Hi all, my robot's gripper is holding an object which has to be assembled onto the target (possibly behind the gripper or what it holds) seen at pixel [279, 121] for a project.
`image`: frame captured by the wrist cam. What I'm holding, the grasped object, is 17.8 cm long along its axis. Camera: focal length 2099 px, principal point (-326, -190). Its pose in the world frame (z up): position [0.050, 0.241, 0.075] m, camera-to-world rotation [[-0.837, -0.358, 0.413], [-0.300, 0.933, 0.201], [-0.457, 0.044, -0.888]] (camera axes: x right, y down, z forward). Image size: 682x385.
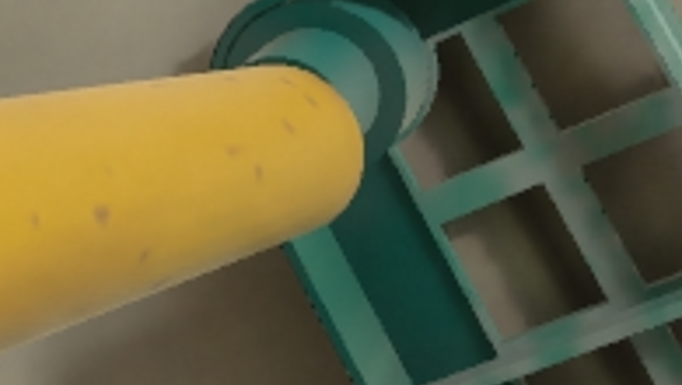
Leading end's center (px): (277, 149)
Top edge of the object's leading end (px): (281, 65)
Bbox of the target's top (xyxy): [215, 56, 345, 184]
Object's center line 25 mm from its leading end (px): (213, 166)
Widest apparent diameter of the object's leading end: 175 px
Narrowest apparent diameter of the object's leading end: 163 px
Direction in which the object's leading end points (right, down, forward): [0.52, 0.07, 0.85]
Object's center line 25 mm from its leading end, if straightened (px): (230, 194)
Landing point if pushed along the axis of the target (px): (293, 135)
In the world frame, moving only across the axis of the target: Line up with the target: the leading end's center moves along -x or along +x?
+x
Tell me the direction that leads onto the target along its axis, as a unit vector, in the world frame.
[0.00, 0.00, -1.00]
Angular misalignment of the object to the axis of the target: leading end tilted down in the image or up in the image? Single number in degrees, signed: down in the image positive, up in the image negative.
6.3
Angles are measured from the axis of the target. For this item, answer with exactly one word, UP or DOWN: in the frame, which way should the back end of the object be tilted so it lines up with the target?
DOWN
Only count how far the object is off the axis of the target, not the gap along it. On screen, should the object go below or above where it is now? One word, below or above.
above
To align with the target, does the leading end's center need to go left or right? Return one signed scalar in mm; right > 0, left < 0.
-2
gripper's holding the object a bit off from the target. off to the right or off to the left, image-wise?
to the right
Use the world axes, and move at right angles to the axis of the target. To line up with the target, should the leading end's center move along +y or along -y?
-y
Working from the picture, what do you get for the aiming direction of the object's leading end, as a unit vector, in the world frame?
[-0.11, 0.08, -0.99]
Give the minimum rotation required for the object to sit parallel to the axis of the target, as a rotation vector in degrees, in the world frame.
[-5, -6, 0]
